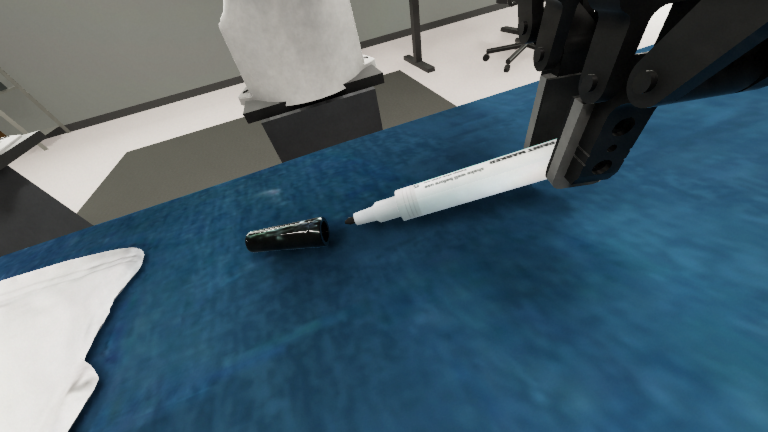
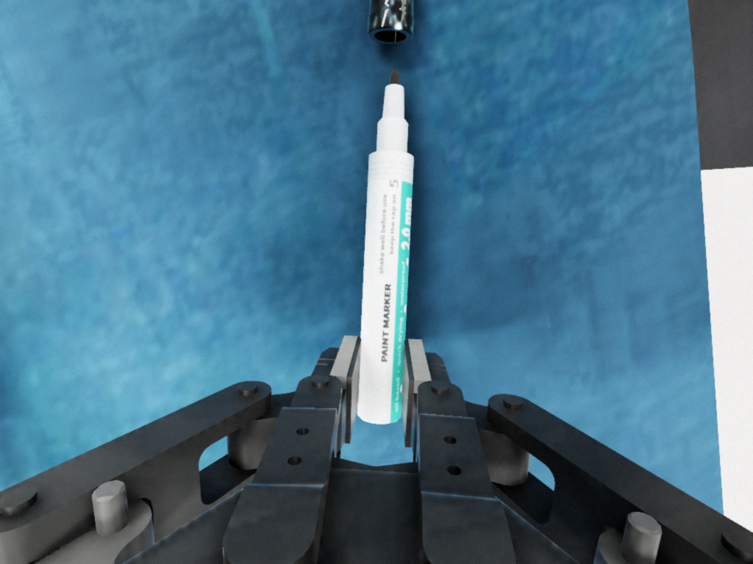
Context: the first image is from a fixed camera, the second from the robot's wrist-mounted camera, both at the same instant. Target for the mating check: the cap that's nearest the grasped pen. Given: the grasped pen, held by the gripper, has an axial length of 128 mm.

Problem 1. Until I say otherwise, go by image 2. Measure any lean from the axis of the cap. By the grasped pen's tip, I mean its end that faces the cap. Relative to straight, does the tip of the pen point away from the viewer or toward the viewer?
away

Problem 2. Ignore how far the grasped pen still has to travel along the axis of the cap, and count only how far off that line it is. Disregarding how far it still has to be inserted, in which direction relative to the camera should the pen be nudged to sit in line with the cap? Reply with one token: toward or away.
away

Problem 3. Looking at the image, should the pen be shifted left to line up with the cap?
Yes
